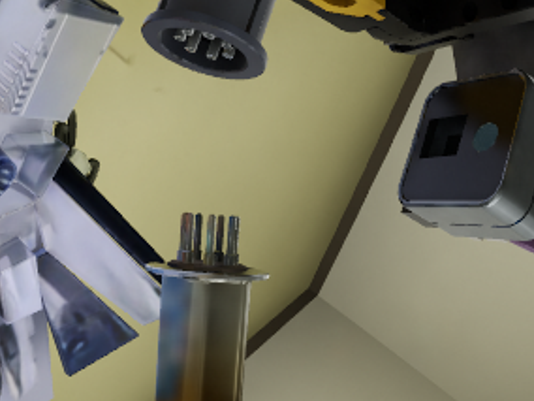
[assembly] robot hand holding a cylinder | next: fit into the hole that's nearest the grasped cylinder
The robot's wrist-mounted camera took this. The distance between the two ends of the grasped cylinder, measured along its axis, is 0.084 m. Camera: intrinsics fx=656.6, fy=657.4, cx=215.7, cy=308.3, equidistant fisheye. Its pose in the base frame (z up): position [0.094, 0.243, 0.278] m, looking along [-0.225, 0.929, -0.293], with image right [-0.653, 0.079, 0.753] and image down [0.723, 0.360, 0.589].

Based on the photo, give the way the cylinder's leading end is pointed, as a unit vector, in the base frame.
[-0.73, -0.48, -0.49]
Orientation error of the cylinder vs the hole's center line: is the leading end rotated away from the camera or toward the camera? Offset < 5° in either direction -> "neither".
toward
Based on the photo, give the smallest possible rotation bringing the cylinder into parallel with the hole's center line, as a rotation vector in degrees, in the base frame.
[1, 11, -12]
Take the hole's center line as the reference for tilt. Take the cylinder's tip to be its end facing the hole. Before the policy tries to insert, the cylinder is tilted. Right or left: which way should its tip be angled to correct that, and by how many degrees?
Right, 15 degrees
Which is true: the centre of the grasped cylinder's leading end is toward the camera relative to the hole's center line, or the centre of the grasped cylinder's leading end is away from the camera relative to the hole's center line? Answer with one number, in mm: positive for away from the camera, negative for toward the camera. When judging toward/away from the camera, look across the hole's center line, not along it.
7.2
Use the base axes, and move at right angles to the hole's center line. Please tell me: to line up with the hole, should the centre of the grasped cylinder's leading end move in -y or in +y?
-y
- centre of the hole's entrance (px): (202, 51)
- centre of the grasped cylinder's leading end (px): (211, 214)
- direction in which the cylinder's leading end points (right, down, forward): [0.07, -0.99, -0.14]
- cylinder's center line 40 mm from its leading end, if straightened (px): (157, 379)
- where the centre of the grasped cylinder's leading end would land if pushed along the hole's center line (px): (256, 80)
